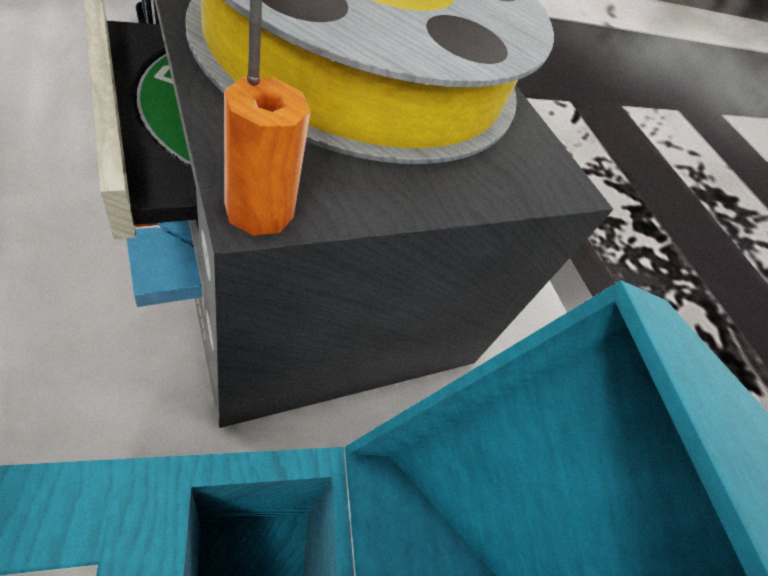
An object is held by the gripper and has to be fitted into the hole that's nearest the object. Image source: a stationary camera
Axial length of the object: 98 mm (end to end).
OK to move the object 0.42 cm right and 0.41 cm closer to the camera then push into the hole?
Not yet. Swing the object's upper end 8.2° closer to the camera, pivoting on its lower end. Then make that move, and slide it straight in.
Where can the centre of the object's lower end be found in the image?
(253, 85)
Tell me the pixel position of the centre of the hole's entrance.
(268, 100)
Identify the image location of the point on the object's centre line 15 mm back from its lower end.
(255, 28)
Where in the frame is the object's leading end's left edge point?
(246, 84)
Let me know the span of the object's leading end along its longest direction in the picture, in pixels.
13
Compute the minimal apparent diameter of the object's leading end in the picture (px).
6
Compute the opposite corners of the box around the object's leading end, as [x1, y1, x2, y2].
[246, 82, 259, 88]
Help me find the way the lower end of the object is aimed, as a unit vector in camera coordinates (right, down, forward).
[-0.22, 0.68, 0.70]
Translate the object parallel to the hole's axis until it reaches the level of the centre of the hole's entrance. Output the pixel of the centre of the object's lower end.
(253, 89)
